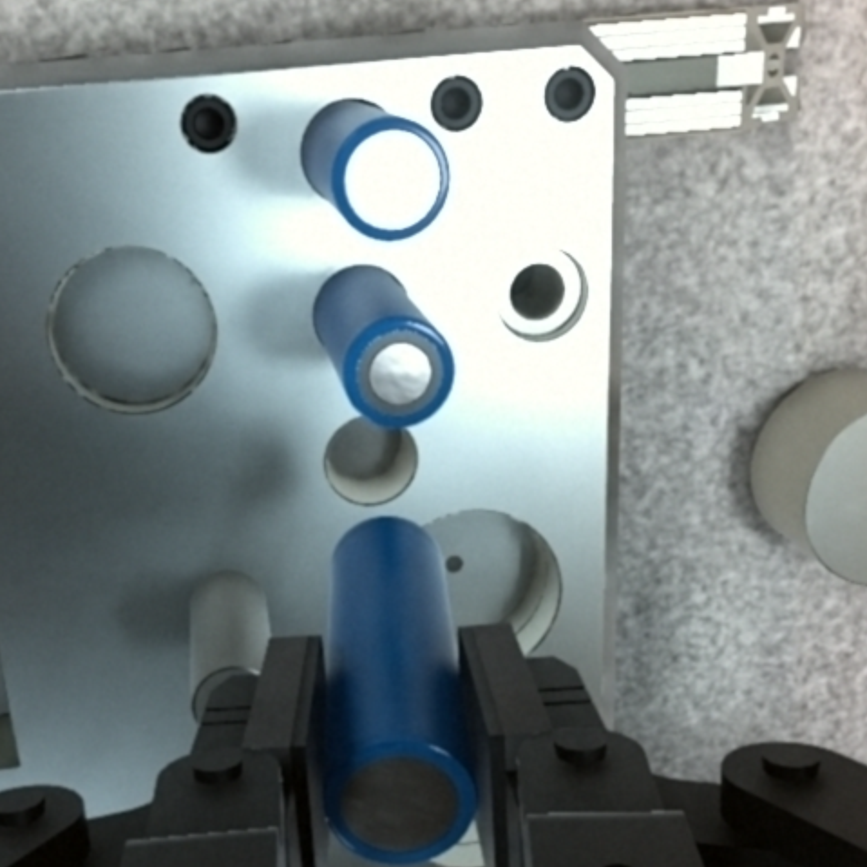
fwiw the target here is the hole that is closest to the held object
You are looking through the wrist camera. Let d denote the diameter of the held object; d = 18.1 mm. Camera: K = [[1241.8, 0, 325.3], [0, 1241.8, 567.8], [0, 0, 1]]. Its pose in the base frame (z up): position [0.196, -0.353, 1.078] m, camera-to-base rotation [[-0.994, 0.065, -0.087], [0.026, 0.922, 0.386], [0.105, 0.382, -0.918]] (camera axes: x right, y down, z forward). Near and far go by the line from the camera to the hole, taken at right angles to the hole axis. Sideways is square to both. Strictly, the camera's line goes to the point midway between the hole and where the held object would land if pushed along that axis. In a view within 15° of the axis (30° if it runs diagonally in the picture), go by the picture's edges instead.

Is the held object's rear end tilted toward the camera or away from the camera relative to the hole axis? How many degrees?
away, 1 degree

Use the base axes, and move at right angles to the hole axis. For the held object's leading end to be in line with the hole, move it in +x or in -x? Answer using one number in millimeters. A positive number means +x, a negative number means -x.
-5.2

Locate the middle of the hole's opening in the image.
(371, 460)

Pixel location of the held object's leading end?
(386, 564)

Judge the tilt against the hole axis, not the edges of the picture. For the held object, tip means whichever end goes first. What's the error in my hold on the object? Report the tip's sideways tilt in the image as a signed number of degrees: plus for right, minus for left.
8°

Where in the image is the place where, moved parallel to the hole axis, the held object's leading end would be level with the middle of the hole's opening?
(345, 462)

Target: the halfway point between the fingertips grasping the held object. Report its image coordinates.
(394, 720)

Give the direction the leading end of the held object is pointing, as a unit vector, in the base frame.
[-0.13, -0.06, -0.99]

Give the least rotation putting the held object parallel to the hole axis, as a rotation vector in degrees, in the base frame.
[3, -7, 0]

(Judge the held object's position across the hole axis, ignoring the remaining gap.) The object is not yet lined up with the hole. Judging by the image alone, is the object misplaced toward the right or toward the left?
Toward the left

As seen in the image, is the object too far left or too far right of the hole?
Too far left

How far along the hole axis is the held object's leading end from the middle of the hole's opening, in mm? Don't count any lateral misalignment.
54.7 mm

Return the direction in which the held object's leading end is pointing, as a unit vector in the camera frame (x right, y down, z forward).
[0.02, -0.44, 0.90]

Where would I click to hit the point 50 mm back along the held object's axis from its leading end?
(396, 739)

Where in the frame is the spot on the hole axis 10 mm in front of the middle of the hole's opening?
(378, 476)

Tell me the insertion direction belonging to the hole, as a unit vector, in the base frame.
[0.00, 0.00, -1.00]
